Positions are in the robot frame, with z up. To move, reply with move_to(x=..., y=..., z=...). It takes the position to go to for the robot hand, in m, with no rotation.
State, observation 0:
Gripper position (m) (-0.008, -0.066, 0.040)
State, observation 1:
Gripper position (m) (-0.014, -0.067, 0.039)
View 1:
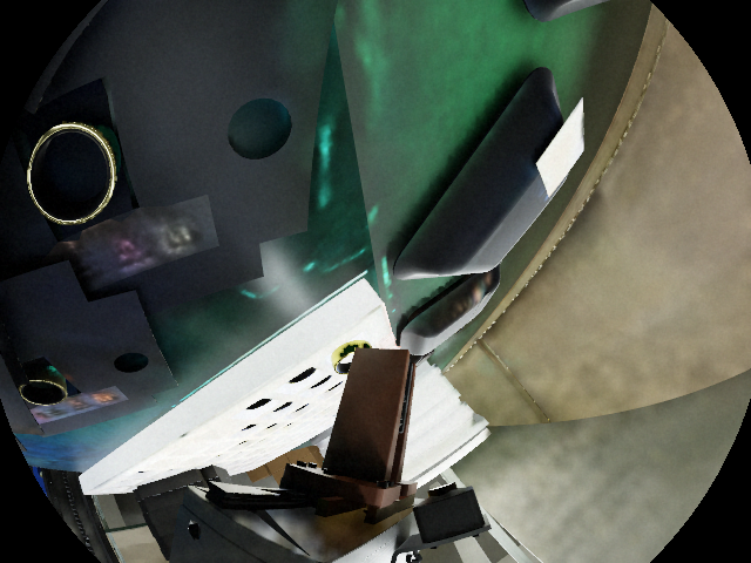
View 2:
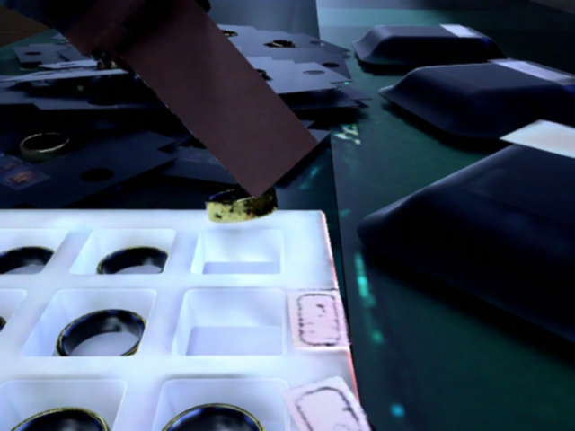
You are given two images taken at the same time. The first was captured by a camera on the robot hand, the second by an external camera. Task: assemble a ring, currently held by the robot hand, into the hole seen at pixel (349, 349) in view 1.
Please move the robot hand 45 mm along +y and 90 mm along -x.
move_to(x=-0.104, y=-0.022, z=0.039)

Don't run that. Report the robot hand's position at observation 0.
(-0.008, -0.066, 0.040)
